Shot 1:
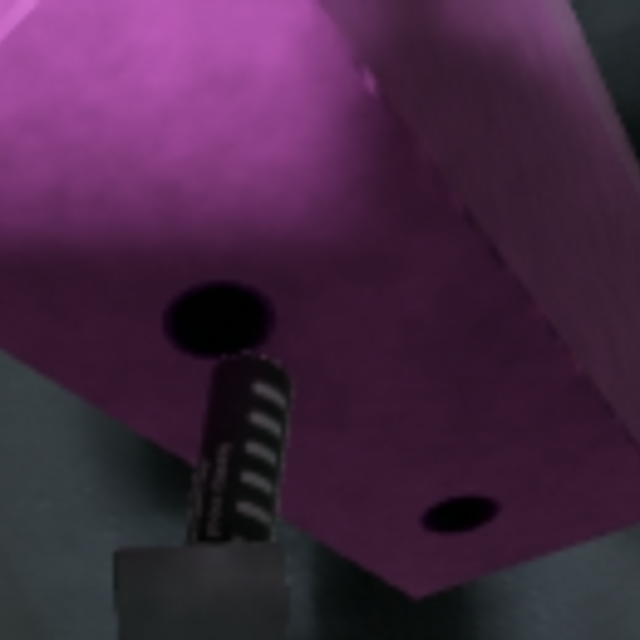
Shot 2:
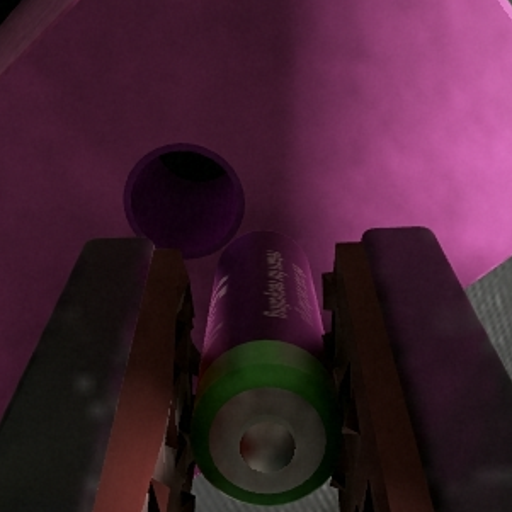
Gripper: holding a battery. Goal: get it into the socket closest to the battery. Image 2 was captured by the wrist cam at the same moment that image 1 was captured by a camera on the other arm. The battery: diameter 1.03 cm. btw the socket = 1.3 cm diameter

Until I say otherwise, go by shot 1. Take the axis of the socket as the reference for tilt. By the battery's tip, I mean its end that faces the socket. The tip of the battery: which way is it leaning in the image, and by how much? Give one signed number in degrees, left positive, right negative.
-10°
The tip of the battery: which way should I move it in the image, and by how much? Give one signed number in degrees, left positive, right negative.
10°
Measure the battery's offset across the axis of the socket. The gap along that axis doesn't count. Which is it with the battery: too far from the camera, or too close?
Too close to the camera, 9.5 mm.
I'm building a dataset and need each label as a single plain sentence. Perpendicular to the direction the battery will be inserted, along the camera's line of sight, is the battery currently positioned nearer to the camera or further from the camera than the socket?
It is positioned nearer to the camera.
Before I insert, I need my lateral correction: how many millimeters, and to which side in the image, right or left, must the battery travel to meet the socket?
3.6 mm, left
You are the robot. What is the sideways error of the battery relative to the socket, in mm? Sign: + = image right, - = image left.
+3.6 mm
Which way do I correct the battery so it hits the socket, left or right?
left
